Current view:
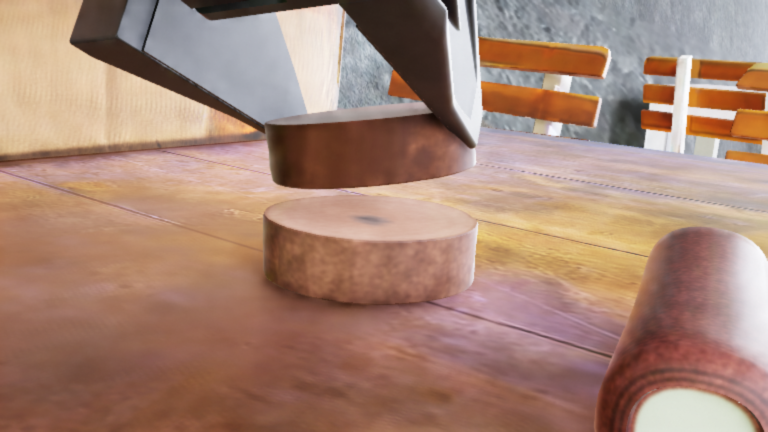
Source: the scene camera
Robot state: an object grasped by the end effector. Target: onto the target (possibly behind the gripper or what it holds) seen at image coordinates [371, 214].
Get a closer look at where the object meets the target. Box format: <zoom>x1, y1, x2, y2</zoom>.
<zoom>180, 30, 540, 390</zoom>
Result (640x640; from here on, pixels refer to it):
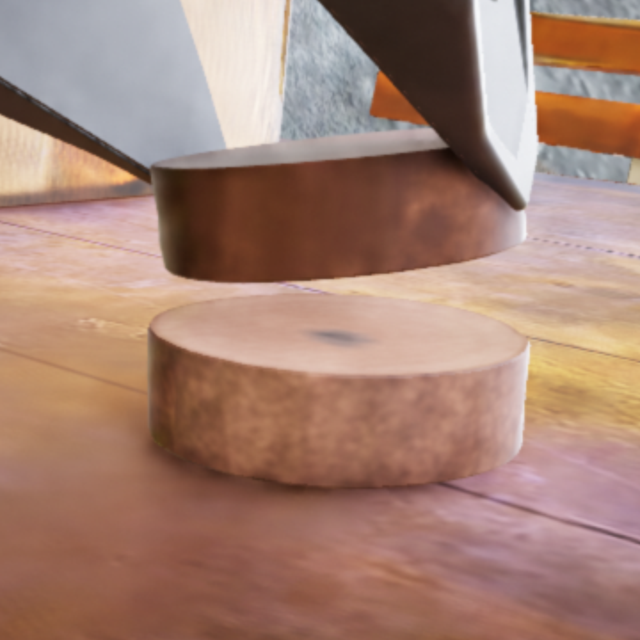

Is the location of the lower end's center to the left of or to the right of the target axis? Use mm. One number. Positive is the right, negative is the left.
1

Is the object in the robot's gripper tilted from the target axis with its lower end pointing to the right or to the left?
right

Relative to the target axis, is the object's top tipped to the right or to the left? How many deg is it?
left, 9 degrees

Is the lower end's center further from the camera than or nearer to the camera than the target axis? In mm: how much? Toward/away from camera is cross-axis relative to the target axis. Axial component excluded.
further, 1 mm

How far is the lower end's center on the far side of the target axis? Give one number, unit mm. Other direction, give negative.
1

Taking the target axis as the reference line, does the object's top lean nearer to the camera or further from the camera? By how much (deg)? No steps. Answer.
further, 1 degree

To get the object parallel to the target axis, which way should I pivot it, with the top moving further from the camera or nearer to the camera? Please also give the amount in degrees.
nearer, 1 degree
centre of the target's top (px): (341, 328)
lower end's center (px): (348, 249)
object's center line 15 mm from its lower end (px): (340, 165)
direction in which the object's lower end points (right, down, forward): [0.09, 0.98, 0.20]
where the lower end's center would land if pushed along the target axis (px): (343, 328)
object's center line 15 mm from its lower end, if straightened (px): (353, 165)
